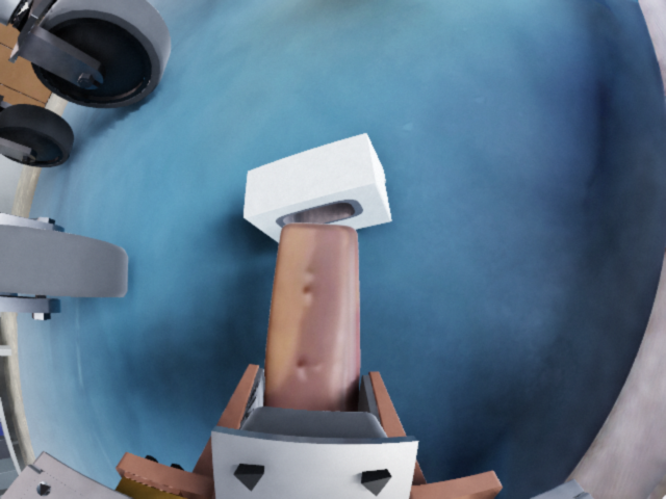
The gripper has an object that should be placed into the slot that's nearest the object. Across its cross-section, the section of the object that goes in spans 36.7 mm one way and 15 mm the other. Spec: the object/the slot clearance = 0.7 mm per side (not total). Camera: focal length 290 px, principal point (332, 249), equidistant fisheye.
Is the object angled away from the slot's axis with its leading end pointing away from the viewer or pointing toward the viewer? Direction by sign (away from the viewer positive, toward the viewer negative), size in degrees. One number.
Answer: -7

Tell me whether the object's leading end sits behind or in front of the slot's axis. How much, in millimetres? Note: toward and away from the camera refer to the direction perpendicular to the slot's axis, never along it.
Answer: In front, 11 mm

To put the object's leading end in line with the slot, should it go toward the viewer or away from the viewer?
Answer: Away

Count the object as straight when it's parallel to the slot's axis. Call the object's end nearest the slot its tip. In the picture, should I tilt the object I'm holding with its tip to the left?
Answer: Yes

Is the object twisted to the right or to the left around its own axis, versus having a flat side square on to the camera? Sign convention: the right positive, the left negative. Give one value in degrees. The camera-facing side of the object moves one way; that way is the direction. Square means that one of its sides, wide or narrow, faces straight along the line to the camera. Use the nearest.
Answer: -1

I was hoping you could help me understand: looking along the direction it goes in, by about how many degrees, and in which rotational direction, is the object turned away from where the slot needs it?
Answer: 23° clockwise

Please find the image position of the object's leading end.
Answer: (319, 226)

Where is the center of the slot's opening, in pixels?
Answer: (318, 216)

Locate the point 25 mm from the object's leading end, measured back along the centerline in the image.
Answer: (316, 279)

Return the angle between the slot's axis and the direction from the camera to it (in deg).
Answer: 61°

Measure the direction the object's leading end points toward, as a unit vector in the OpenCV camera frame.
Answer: [0.05, -0.96, 0.27]

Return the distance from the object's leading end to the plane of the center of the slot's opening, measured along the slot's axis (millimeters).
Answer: 12 mm

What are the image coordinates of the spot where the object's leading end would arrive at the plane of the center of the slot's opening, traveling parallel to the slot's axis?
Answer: (318, 205)

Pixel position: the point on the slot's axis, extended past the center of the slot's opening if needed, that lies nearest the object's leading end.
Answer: (319, 236)

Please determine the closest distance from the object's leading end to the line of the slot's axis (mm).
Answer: 11 mm
